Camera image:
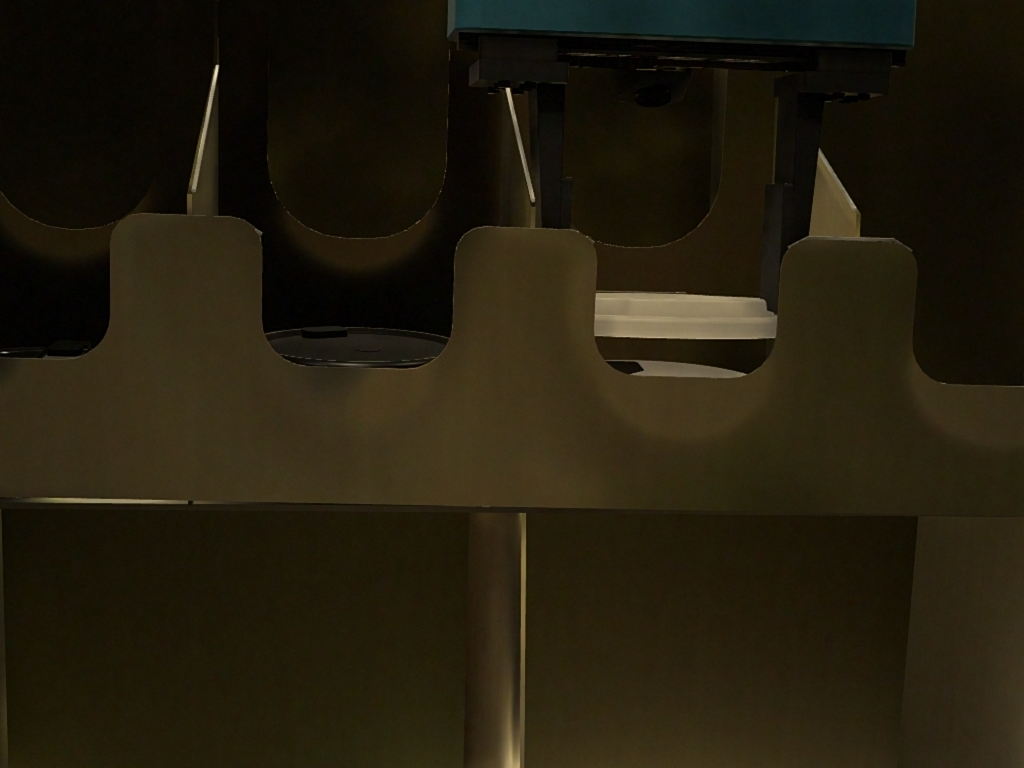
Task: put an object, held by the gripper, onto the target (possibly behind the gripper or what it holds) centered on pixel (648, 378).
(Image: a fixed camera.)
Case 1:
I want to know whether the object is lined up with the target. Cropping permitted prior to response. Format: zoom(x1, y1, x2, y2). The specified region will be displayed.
zoom(530, 90, 900, 460)
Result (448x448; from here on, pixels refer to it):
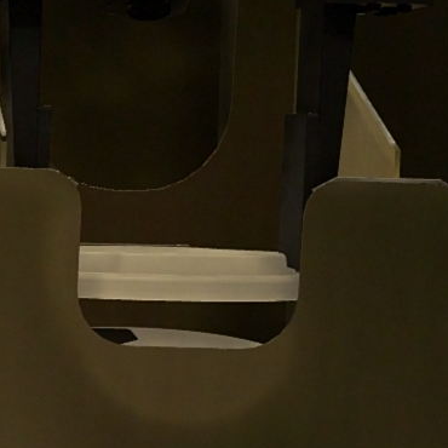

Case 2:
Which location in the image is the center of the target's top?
(142, 349)

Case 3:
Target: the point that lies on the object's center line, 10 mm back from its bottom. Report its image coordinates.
(148, 257)

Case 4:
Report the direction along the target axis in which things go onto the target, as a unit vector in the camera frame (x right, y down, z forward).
[-0.04, 0.98, 0.18]

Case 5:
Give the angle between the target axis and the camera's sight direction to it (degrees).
80

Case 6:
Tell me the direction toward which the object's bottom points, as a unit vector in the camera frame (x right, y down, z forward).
[-0.02, 1.00, 0.07]

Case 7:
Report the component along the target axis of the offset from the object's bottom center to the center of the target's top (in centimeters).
1.65

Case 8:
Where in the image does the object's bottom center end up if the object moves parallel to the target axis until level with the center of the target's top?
(143, 352)

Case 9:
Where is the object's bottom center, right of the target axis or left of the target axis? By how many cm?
0.03 cm right

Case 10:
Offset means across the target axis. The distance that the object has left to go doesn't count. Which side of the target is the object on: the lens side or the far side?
the lens side

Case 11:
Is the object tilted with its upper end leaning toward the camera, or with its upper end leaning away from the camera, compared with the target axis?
away

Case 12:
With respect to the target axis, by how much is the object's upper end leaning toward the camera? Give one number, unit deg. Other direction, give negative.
-6
